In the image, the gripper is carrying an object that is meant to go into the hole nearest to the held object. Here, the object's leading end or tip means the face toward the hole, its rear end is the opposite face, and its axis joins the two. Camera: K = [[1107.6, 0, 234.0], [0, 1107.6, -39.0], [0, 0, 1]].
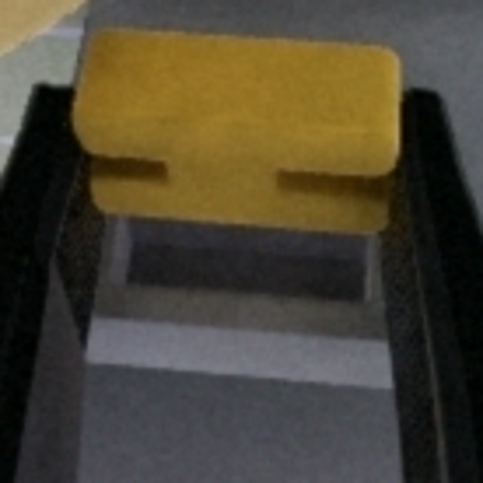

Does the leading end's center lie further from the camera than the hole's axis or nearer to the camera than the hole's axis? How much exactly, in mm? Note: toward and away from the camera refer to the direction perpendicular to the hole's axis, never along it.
Nearer, 1.8 mm
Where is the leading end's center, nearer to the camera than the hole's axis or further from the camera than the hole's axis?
Nearer
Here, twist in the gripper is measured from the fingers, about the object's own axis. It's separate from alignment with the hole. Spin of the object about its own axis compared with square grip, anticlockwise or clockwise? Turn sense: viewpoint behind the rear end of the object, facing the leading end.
Clockwise
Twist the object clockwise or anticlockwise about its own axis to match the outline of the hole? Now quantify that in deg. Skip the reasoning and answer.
Anticlockwise, 1°
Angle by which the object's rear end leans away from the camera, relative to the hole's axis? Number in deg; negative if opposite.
1
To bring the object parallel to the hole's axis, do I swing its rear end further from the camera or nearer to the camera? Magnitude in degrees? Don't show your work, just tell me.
Nearer, 1°
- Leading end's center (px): x=242, y=184
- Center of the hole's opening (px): x=242, y=250
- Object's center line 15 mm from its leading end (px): x=238, y=116
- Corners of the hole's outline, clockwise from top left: x=121, y=200, x=372, y=219, x=370, y=303, x=107, y=282
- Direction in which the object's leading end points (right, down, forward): [0.03, 0.64, 0.76]
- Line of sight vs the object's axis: 29°
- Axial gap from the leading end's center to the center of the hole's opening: 22.3 mm
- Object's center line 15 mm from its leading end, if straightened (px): x=239, y=118
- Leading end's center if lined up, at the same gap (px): x=237, y=170
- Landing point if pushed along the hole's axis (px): x=246, y=263
